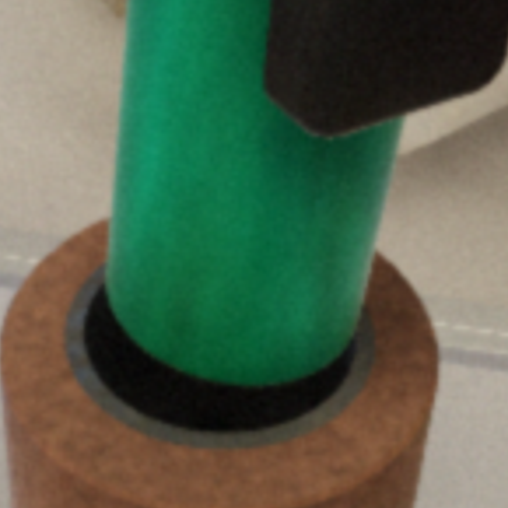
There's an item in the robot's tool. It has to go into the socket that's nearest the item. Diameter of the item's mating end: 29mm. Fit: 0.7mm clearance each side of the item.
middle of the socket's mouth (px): (221, 325)
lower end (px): (231, 294)
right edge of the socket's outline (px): (357, 332)
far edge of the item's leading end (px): (235, 218)
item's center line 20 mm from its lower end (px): (258, 145)
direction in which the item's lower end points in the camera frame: [-0.14, 0.88, 0.46]
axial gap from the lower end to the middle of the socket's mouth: 3 mm
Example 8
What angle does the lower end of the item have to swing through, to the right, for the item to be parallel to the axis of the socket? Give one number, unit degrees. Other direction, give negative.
5
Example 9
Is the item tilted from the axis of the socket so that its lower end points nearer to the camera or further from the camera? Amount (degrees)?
nearer, 1 deg
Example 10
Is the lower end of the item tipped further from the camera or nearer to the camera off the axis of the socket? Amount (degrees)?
nearer, 1 deg
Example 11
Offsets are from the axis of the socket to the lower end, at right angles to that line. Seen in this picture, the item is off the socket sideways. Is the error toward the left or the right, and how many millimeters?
Toward the right, 1 mm
